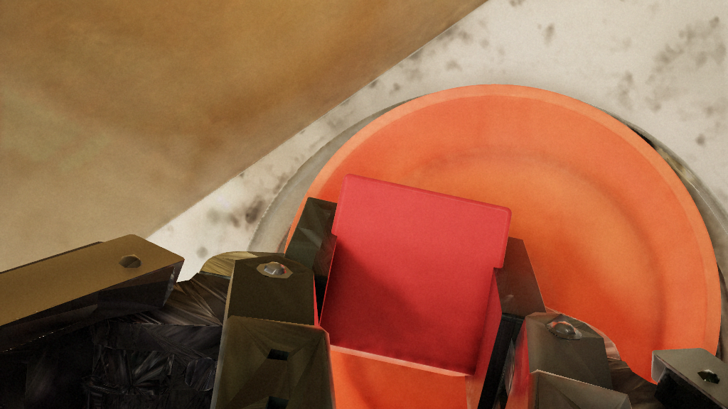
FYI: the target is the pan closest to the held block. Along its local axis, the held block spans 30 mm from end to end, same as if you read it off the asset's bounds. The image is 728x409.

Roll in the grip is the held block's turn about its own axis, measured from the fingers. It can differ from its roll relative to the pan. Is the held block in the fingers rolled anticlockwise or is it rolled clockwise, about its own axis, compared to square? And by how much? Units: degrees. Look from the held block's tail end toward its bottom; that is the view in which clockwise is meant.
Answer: 0 deg
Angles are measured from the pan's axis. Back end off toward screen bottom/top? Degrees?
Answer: Toward screen bottom, 4°
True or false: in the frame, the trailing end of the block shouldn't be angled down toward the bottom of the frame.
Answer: True
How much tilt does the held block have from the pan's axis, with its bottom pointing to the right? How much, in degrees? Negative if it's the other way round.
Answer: -13
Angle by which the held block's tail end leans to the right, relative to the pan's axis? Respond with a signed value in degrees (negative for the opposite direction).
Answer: 13
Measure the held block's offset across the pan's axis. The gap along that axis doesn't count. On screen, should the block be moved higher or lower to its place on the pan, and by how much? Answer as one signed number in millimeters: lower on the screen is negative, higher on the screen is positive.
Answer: +1.0 mm
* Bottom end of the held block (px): (396, 289)
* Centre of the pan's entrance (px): (488, 286)
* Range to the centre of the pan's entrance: 17.4 cm
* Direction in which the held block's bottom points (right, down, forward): [-0.05, 0.20, 0.98]
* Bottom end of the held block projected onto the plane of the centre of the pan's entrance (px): (400, 294)
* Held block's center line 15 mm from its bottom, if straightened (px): (385, 276)
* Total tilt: 14 deg
